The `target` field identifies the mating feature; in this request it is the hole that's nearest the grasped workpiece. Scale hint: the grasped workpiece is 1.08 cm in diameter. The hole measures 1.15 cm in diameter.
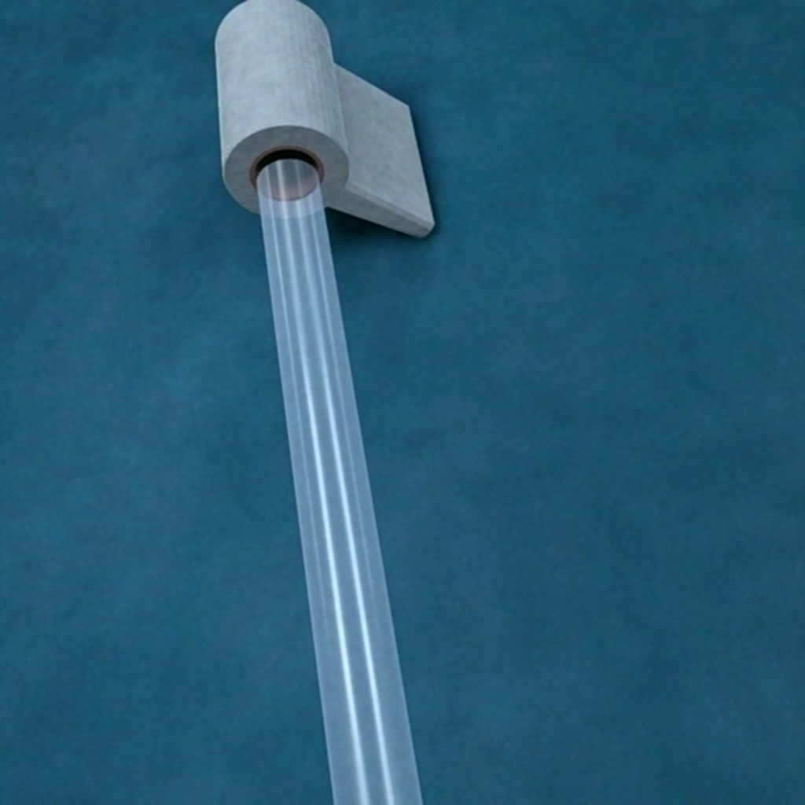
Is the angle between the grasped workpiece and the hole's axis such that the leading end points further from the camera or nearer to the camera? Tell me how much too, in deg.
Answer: 4° nearer
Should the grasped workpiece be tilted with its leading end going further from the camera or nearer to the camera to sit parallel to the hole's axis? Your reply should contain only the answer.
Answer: Further
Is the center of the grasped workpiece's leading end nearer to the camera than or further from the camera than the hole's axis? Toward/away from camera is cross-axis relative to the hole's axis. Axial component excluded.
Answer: Further
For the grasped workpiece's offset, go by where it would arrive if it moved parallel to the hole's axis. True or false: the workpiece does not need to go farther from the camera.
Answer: True
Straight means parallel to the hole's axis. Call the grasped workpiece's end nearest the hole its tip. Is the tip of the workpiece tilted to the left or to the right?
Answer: The tip is tilted to the left.
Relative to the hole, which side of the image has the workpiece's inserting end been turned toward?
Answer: Left
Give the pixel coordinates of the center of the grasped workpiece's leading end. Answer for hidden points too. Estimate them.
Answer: (287,181)
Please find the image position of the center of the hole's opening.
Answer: (287,174)
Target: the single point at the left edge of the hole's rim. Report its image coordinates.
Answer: (254,177)
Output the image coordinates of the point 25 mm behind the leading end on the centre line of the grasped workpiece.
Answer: (304,296)
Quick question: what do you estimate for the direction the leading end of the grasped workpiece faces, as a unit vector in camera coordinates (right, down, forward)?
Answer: [-0.17, -0.87, 0.46]
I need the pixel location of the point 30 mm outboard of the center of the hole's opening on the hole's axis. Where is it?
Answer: (301,308)
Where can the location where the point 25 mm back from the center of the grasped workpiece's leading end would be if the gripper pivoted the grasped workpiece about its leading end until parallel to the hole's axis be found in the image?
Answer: (299,290)
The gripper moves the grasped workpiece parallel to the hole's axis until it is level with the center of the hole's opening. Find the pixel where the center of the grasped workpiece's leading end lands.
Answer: (287,179)
